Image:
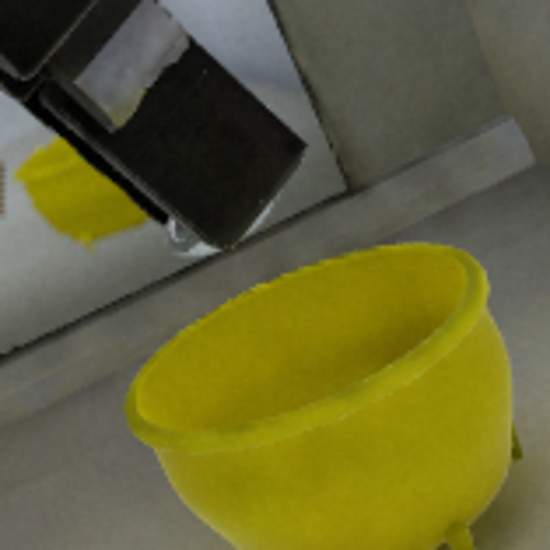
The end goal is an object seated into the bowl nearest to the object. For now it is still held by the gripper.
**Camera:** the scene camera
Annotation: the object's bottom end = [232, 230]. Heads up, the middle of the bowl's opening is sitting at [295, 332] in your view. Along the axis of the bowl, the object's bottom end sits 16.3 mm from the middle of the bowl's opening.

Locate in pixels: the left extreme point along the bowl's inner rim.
[136, 401]
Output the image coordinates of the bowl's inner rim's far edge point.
[272, 282]
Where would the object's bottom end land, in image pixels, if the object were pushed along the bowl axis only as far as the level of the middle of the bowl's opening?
[271, 318]
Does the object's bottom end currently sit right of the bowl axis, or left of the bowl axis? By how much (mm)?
left, 2.5 mm
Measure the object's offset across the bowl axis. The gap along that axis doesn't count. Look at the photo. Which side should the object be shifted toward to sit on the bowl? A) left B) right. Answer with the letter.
B
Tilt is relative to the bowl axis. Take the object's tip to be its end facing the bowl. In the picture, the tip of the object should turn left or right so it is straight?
left
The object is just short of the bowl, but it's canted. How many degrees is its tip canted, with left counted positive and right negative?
-8°
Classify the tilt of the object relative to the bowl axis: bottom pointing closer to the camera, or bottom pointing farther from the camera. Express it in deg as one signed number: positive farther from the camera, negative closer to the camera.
2
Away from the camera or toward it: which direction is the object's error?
Away from the camera.
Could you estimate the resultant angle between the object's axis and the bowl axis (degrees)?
8 deg
